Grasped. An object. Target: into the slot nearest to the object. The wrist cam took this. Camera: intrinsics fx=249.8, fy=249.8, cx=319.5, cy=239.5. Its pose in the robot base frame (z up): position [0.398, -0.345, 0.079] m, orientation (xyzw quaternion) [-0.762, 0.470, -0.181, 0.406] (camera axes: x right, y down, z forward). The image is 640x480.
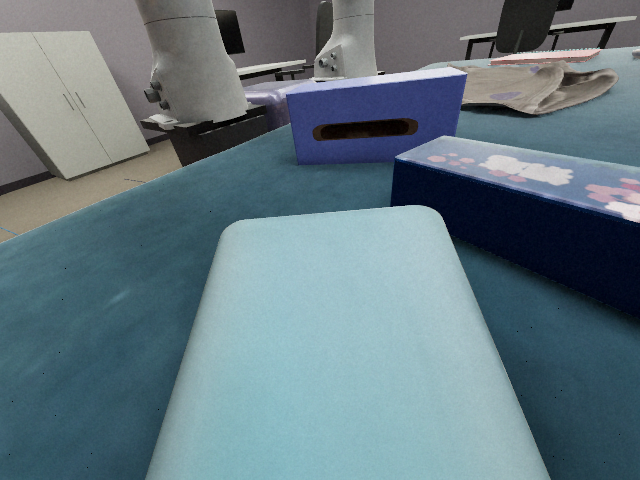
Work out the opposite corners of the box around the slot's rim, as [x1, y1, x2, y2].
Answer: [320, 120, 408, 139]

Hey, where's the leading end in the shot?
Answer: (326, 215)

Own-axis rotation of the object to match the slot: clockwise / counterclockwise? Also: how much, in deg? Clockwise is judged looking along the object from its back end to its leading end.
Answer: counterclockwise, 1°

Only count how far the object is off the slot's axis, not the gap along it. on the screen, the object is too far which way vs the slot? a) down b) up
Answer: b

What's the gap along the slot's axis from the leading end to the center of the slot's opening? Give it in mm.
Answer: Unclear when looking along the axis: about 144 to 169 mm. A look from the side would settle it.

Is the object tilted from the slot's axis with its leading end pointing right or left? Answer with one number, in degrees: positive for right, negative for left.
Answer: -11

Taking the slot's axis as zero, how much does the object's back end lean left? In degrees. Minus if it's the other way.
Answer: -11

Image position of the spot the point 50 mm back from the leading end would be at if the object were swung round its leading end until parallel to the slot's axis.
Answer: (282, 356)

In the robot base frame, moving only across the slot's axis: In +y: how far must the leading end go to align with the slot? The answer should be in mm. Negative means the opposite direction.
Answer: -3

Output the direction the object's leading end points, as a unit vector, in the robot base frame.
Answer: [0.85, 0.47, 0.25]

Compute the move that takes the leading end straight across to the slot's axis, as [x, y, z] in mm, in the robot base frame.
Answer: [1.1, -3.3, -14.5]

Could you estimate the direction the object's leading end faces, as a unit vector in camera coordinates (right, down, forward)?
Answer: [-0.02, -0.79, 0.62]

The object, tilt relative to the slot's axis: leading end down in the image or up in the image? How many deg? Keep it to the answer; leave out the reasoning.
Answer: up, 13°

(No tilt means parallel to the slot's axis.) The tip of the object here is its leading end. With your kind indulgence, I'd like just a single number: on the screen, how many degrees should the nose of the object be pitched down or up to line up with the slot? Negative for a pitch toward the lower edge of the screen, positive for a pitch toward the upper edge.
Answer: -13°

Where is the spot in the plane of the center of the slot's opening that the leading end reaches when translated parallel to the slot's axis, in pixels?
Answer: (358, 111)

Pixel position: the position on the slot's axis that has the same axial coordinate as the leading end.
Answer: (338, 248)
